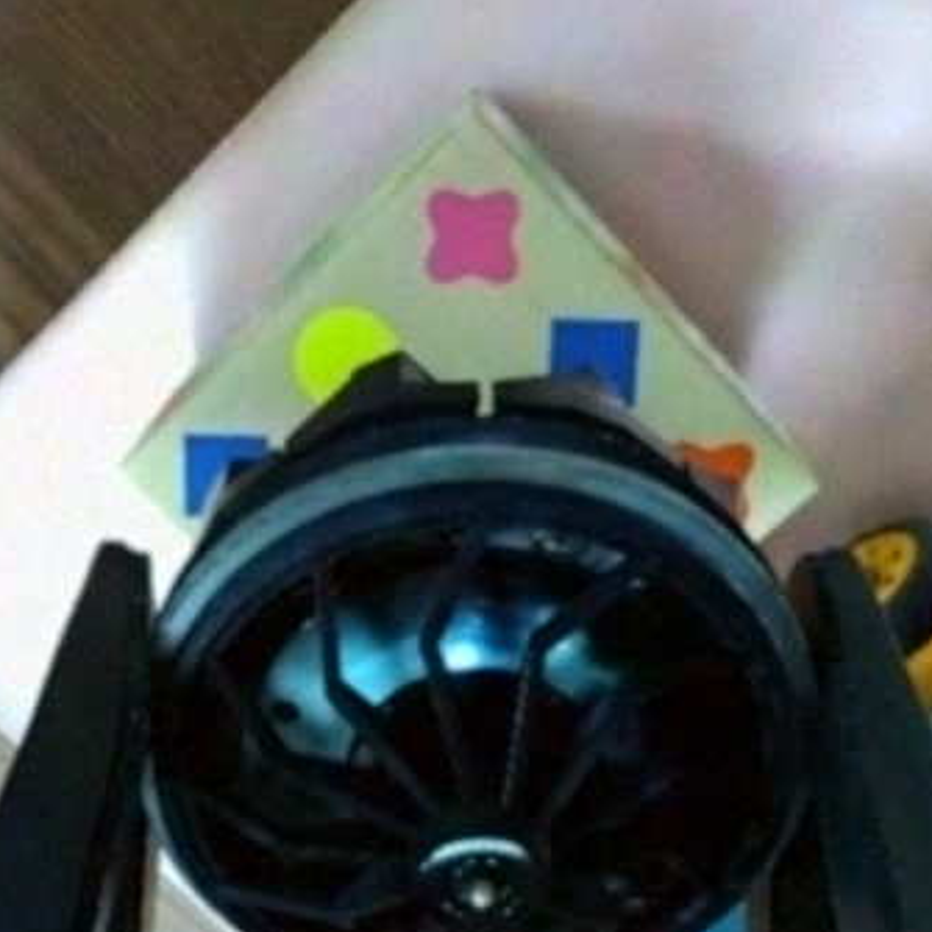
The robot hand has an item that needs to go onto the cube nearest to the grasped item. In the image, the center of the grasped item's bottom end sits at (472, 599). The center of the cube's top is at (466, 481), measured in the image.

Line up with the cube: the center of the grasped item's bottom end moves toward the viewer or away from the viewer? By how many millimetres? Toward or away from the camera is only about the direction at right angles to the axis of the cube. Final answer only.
0 mm

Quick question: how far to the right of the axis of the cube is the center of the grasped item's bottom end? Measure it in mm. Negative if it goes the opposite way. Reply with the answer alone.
0

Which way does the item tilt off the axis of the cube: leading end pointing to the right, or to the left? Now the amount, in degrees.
1 deg left

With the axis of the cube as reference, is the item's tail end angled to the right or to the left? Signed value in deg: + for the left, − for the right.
-1

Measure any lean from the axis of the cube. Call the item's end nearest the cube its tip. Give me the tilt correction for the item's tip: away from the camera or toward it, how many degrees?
Away from the camera, 12°

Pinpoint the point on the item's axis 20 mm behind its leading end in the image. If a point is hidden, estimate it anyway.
(479, 736)

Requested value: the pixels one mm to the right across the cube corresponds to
9.1

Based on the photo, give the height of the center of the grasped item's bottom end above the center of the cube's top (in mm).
40

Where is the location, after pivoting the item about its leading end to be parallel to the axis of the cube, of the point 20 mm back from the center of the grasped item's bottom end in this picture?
(474, 686)

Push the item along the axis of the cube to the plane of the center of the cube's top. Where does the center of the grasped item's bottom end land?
(470, 478)
